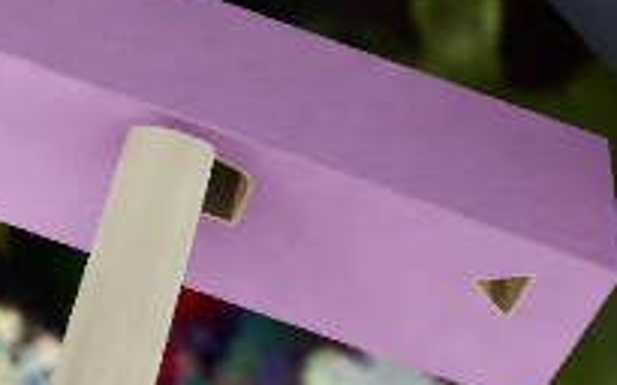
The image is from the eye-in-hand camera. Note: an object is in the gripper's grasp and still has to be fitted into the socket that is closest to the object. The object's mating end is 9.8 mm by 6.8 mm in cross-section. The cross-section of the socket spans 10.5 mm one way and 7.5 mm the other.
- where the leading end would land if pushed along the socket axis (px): (173, 136)

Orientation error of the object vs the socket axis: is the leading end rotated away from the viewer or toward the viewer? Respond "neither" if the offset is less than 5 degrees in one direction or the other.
toward

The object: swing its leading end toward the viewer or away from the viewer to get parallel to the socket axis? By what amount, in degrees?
away, 12 degrees

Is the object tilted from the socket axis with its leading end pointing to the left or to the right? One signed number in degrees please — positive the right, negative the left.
0

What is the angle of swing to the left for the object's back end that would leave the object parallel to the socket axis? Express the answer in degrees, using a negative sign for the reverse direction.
0

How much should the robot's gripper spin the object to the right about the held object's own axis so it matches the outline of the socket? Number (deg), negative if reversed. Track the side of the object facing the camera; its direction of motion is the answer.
6

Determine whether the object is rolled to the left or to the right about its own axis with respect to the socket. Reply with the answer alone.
left
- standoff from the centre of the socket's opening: 0.0021 m
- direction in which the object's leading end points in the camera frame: [0.24, -0.75, 0.62]
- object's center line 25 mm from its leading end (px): (122, 321)

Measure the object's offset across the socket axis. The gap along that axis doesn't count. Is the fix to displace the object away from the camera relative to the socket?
Yes

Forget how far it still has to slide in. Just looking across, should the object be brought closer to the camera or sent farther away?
farther away
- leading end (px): (170, 146)
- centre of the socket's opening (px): (199, 182)
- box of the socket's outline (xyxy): [148, 149, 248, 220]
